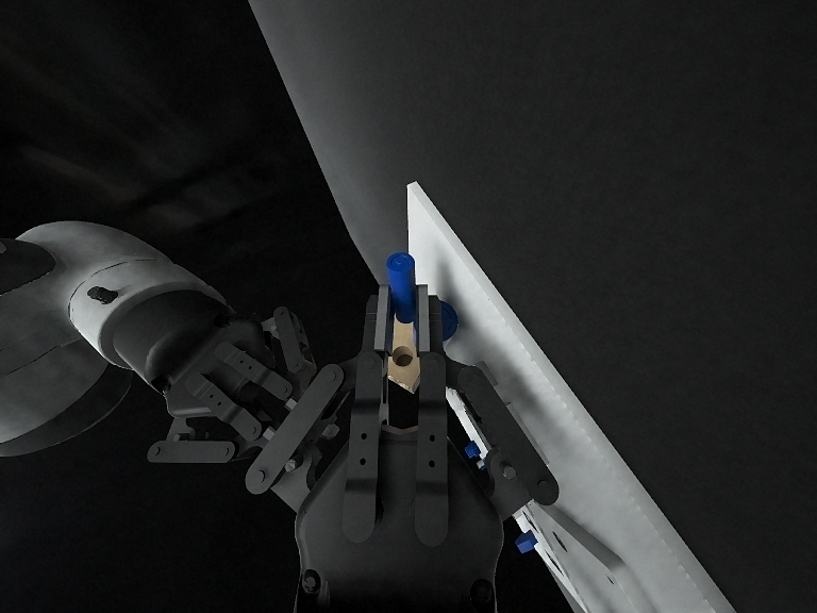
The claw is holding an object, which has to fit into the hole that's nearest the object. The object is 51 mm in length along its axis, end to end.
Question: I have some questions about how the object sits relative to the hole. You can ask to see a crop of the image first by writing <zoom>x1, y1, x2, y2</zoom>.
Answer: <zoom>330, 240, 490, 400</zoom>
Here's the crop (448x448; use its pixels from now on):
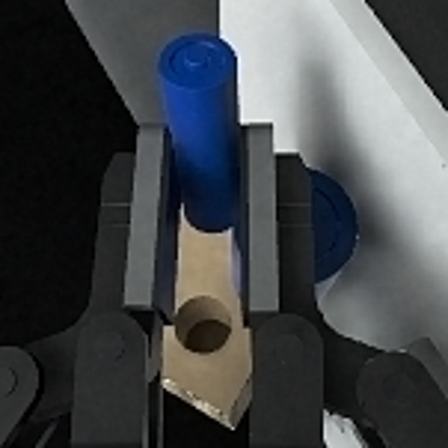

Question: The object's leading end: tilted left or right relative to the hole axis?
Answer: Left

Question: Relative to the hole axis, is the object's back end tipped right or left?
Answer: Right

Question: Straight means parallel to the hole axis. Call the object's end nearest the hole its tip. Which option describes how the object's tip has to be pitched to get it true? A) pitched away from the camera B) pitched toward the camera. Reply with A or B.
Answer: A

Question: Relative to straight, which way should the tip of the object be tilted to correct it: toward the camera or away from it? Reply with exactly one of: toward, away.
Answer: away

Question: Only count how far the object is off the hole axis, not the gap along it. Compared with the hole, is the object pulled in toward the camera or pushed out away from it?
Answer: Pushed out

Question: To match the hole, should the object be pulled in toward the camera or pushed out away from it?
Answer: Pulled in

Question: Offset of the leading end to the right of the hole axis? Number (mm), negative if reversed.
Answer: 11.4

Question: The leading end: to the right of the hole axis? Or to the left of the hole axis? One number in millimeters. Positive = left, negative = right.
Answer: -11.4
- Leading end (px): [213, 209]
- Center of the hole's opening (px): [203, 324]
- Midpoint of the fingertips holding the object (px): [208, 173]
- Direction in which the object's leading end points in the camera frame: [0.05, 0.56, 0.83]
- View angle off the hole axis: 15°

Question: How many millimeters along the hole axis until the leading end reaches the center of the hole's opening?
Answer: Hard to tell from this far: about 66 to 90 mm. A closer look would help.
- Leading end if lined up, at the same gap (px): [172, 243]
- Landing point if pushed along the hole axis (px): [231, 300]
